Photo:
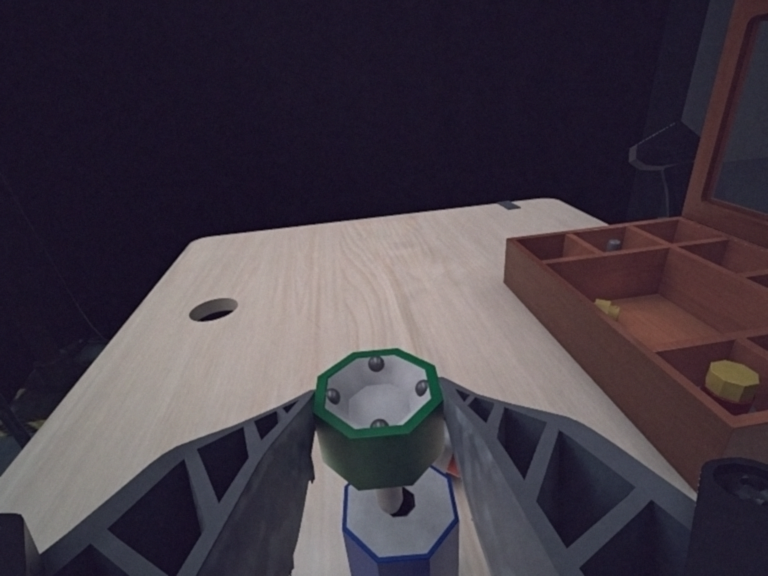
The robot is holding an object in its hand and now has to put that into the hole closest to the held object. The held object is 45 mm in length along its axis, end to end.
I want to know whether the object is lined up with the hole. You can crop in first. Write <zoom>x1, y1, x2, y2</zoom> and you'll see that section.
<zoom>300, 356, 520, 576</zoom>
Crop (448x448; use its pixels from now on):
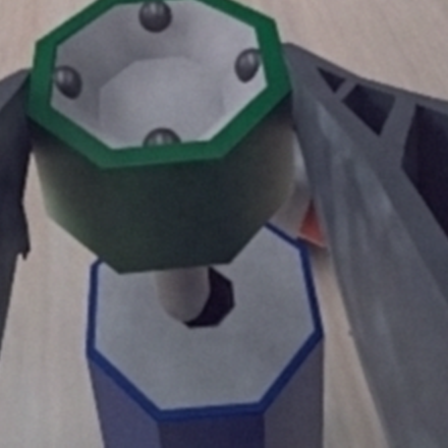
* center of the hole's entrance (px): (201, 296)
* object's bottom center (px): (183, 303)
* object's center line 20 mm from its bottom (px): (173, 208)
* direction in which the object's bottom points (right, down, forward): [0.08, 0.88, 0.47]
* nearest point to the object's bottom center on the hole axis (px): (197, 252)
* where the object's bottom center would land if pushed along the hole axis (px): (188, 348)

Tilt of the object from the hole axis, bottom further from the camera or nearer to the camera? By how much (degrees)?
1° further

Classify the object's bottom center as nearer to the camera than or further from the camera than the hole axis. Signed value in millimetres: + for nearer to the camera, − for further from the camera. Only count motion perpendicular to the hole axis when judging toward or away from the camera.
8.0

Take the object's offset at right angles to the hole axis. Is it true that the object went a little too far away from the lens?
No
